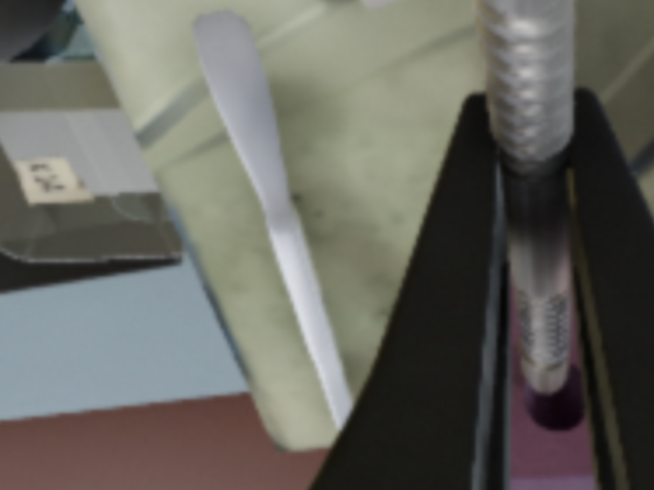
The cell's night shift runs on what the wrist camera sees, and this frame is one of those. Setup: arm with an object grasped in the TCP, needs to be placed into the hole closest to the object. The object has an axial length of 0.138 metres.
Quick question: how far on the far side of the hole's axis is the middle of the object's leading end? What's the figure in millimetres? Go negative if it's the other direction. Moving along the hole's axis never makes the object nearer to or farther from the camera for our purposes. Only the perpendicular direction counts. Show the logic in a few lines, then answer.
Leading end at [545, 375], hole at [556, 394]
Gap along the axis ≈ 2.9 mm
Pushed straight in, it lands at [546, 383]
Its miss has a component of 11.0 px away from the camera
Scale that way ≈ 5.98 px/mm
Offset = 11.0 / 5.98 = 1.8 mm
Final answer: 1.8
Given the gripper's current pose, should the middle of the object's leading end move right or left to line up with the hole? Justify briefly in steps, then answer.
Leading end at [545, 375], hole at [556, 394]
Gap along the axis ≈ 2.9 mm
Pushed straight in, it lands at [546, 383]
Its miss has a component of 9.2 px left
Scale that way ≈ 5.64 px/mm
Offset = 9.2 / 5.64 = 1.6 mm
Final answer: Right
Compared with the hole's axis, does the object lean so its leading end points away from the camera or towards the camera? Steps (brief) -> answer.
If it were straight, the object would be seen about 24° from end-on
It's seen about 13° from end-on
Its back end leans 24 - 13 = 11° towards the camera, so its leading end points away from the camera
Final answer: Away
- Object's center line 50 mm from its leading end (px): [540, 277]
